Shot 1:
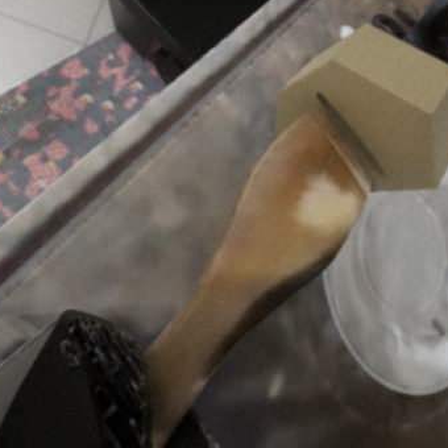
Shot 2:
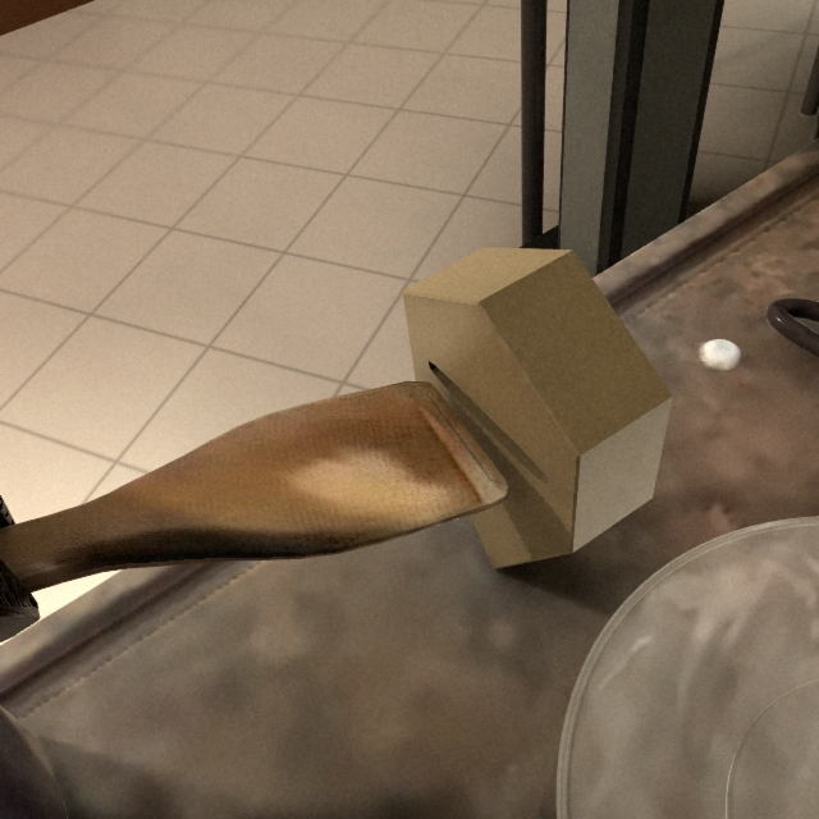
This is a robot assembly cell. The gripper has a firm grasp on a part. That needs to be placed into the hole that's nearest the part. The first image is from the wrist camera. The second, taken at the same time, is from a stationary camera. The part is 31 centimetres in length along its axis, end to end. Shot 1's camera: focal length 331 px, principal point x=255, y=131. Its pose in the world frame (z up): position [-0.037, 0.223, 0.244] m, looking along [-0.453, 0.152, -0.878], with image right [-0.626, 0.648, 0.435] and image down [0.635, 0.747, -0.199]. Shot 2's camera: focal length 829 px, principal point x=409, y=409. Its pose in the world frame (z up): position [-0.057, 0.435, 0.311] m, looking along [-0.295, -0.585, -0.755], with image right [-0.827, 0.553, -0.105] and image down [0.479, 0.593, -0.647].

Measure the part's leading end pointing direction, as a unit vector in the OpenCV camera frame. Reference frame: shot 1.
[0.56, -0.48, 0.68]
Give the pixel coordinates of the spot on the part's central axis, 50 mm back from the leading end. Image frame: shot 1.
x=303, y=198
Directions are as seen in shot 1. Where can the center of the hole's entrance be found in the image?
x=351, y=136
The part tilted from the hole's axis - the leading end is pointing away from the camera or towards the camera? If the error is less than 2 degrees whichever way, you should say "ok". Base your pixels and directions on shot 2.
away
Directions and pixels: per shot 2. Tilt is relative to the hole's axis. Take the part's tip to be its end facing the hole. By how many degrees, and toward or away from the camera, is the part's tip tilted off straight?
9 degrees, away from the camera.
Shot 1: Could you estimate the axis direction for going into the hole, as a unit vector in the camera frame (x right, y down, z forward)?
[0.63, -0.63, 0.45]
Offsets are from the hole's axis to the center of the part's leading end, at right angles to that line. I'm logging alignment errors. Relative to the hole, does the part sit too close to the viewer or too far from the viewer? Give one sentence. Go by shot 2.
It sits too far from the viewer.
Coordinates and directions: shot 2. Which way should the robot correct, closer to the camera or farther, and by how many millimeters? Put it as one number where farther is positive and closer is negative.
-1.2 mm
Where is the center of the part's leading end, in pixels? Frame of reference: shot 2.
x=468, y=433
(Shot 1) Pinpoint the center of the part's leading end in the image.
x=343, y=145
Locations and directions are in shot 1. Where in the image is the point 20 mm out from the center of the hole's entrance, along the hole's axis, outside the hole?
x=333, y=159
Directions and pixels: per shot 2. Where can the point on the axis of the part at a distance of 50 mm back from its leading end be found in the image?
x=328, y=473
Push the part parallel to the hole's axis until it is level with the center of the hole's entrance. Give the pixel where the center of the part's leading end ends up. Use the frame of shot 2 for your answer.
x=485, y=423
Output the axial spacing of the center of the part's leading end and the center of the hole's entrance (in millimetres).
6.9 mm
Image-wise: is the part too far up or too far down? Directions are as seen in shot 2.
Too far down
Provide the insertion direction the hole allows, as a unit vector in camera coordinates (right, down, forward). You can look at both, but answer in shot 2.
[0.83, -0.48, 0.29]
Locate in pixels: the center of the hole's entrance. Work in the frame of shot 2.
x=484, y=419
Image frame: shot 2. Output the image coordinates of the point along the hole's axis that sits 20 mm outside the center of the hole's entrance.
x=434, y=449
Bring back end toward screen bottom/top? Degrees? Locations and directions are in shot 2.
Toward screen bottom, 14°
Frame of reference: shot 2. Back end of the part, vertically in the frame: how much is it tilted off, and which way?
14°, up
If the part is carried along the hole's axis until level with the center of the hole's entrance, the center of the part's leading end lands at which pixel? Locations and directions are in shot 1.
x=349, y=137
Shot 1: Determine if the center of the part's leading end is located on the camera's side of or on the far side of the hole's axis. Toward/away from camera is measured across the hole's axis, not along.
far side
